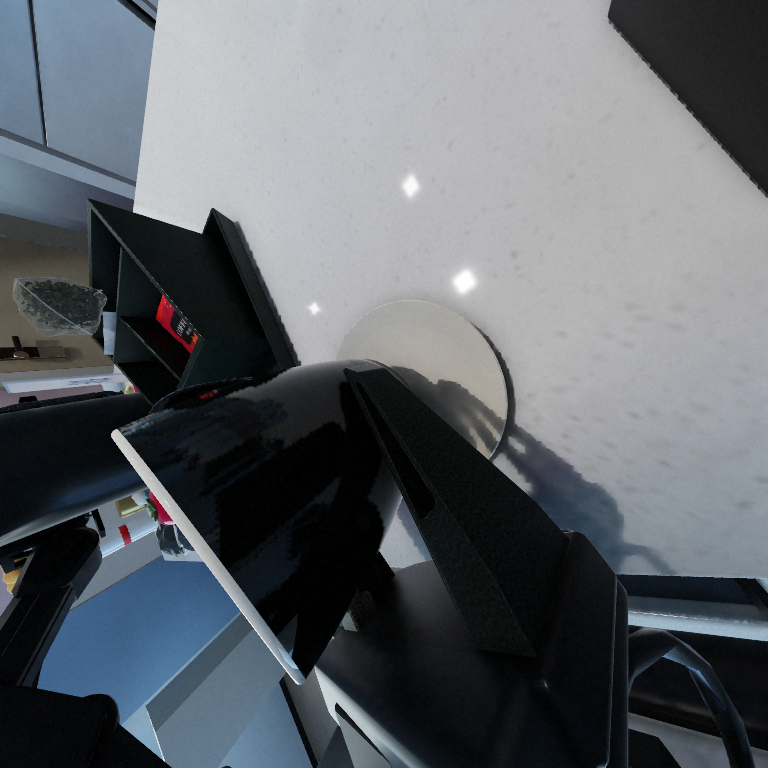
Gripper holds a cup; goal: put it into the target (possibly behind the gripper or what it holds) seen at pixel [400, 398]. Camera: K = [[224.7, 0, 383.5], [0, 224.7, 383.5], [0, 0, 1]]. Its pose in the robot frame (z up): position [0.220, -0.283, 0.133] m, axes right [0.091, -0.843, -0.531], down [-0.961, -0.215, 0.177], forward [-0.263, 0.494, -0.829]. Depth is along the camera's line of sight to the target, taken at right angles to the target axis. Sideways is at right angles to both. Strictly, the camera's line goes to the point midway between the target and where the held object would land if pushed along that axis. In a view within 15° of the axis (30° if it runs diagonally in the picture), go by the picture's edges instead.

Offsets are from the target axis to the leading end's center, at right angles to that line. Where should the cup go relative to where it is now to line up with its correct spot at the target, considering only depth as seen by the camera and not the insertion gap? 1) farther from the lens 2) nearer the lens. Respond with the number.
2

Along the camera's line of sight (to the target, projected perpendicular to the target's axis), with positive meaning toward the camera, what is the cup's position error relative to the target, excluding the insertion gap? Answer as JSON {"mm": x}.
{"mm": -12}

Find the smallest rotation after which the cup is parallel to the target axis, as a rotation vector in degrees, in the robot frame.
[0, 14, 0]

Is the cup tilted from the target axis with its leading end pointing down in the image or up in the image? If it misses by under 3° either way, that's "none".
Up

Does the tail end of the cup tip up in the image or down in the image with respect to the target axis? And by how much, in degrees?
Down, 11°

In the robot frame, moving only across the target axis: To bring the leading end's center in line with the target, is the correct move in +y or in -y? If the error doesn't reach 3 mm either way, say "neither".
-y

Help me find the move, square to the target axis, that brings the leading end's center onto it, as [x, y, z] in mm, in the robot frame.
[5.9, -10.8, 0.0]

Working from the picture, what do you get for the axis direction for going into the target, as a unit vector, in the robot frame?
[0.00, 0.00, -1.00]

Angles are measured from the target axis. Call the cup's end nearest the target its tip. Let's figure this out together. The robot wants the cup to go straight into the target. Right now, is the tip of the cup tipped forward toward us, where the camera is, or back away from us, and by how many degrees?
Forward toward us, 8 degrees.

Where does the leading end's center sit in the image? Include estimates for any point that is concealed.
(374, 408)

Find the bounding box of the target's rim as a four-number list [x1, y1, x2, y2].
[335, 306, 499, 483]

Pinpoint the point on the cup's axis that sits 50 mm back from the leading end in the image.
(310, 462)

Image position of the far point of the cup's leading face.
(345, 421)

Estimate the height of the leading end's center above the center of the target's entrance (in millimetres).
13 mm

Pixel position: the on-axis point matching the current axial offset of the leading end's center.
(390, 404)

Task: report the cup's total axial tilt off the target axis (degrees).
14°

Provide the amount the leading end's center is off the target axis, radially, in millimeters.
12 mm
